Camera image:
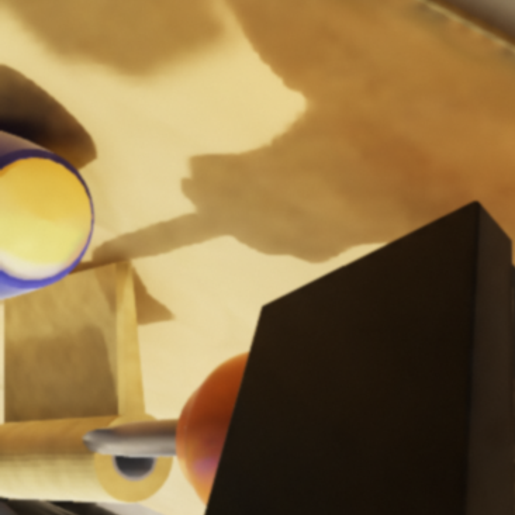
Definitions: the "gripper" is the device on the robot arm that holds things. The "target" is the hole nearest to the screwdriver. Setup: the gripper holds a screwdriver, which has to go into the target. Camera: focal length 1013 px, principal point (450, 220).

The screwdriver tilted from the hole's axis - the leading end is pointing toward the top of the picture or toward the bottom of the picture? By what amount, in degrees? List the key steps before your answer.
Leading end at (84, 439)
30 mm back along its center line: (185, 438)
If it were straight, that would be at (185, 435)
The difference has a component of 3.1 px toward the bottom of the picture
At about 6.84 px/mm, that's 3.1 / 6.84 = 0.5 mm
Its back end leans asin(0.5 / 30) = 1° that way, so its leading end points toward the top of the picture
Final answer: up, 1°
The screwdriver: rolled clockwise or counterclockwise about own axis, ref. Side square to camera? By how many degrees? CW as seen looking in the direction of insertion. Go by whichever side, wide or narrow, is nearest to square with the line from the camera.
counterclockwise, 8°
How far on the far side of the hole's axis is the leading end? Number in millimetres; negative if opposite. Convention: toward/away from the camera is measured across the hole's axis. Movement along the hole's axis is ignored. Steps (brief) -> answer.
Leading end at (84, 439), hole at (135, 456)
Gap along the axis ≈ 0.3 mm
Pushed straight in, it lands at (83, 439)
Its miss has a component of 52.2 px to the near side
Scale that way ≈ 5.32 px/mm
Offset = 52.2 / 5.32 = 9.8 mm
Final answer: -9.8
